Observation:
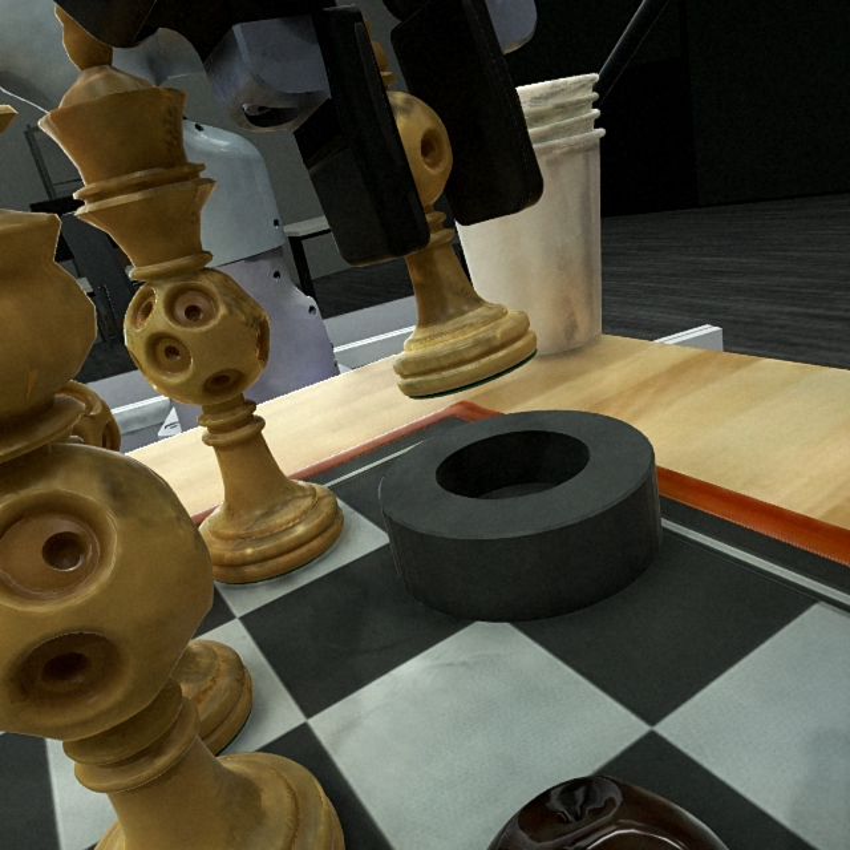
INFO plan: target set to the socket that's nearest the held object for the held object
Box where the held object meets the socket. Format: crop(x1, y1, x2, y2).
crop(290, 190, 710, 610)
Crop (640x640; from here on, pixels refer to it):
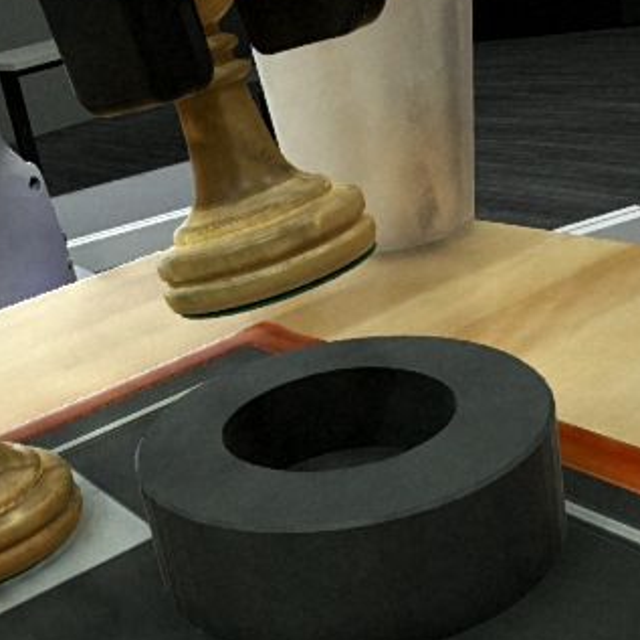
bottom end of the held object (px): [274, 278]
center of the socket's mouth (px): [337, 416]
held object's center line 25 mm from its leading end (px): [209, 94]
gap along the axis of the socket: 22.2 mm
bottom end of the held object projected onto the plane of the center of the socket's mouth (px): [302, 428]
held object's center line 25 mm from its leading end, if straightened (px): [237, 88]
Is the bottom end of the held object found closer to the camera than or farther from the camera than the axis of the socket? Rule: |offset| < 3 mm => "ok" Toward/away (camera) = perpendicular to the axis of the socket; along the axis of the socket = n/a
ok
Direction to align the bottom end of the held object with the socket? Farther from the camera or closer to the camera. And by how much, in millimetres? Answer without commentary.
farther, 1.9 mm
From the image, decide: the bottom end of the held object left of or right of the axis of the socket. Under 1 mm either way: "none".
left
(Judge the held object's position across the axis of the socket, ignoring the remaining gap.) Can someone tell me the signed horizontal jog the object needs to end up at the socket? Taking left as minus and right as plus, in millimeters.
+5.0 mm
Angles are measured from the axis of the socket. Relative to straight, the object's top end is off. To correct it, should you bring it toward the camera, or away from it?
toward
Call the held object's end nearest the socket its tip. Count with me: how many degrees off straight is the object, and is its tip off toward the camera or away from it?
5 degrees, toward the camera.
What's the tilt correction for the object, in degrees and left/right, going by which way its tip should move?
8° left
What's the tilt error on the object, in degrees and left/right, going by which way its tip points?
8° right
